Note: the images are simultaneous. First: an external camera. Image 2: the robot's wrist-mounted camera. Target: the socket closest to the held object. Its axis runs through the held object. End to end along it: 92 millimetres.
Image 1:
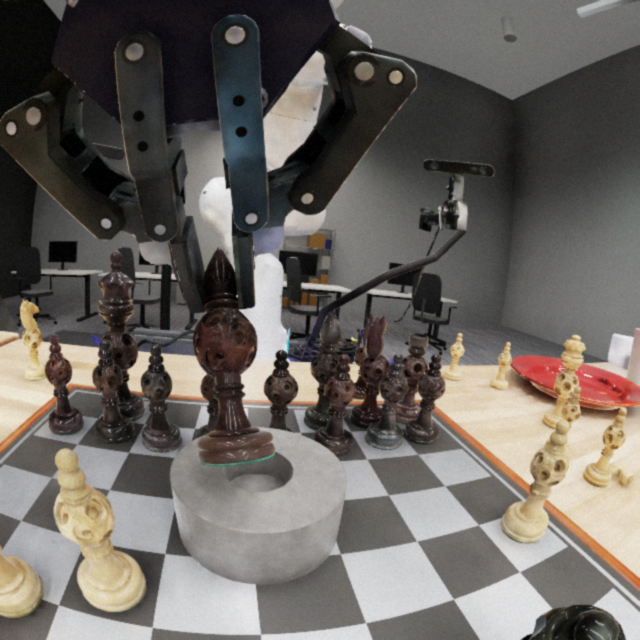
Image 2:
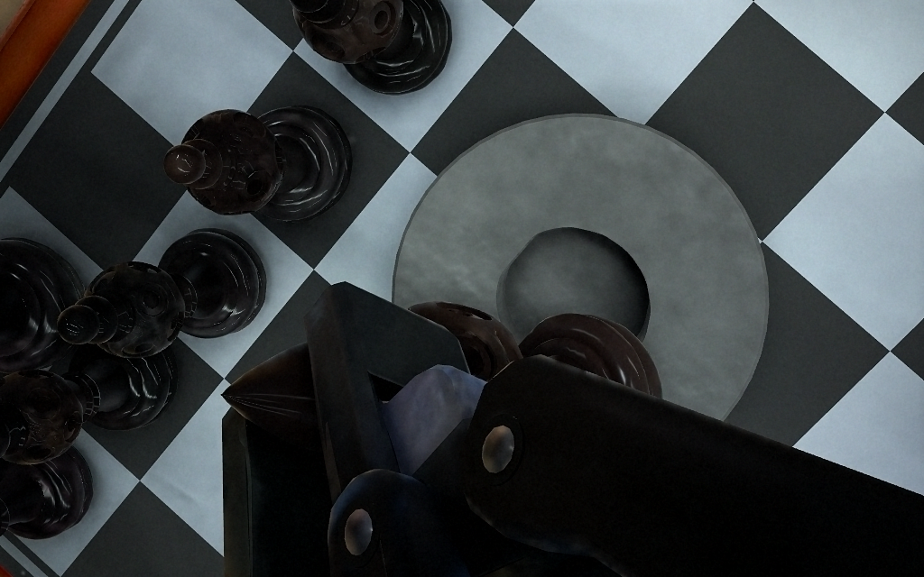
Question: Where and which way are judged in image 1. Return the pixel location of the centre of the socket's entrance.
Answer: [258, 468]
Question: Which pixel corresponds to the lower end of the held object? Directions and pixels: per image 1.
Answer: [237, 459]
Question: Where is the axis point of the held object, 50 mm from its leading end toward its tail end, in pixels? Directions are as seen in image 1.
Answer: [223, 335]
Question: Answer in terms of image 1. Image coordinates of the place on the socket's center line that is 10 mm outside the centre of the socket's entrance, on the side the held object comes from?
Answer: [259, 450]
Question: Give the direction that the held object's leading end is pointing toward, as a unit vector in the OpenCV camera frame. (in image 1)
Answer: [0.15, 0.95, -0.27]
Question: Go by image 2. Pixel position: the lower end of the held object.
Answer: [593, 395]
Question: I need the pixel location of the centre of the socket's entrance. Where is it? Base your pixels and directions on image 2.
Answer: [573, 303]
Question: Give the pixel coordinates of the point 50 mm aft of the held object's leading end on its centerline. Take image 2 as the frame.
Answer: [437, 395]
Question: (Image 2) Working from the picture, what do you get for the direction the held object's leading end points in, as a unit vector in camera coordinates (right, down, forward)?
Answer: [0.59, 0.09, 0.80]
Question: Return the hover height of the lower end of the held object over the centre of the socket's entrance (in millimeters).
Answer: 14.4 mm
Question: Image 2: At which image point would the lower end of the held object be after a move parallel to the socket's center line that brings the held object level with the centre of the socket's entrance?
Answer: [595, 379]
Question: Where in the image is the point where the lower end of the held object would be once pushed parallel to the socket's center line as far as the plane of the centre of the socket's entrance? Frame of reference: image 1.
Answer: [238, 487]
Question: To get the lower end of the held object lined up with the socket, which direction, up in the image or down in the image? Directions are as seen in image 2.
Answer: Up
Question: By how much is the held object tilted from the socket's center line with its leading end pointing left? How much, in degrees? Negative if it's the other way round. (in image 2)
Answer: -27
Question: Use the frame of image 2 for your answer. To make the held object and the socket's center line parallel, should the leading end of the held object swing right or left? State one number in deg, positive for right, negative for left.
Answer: -27
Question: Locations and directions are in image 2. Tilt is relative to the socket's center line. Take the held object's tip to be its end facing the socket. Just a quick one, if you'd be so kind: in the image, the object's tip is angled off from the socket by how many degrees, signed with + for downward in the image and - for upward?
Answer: +11°
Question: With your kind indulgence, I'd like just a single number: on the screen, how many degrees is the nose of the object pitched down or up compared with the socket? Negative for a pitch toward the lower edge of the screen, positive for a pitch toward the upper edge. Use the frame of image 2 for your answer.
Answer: -11°
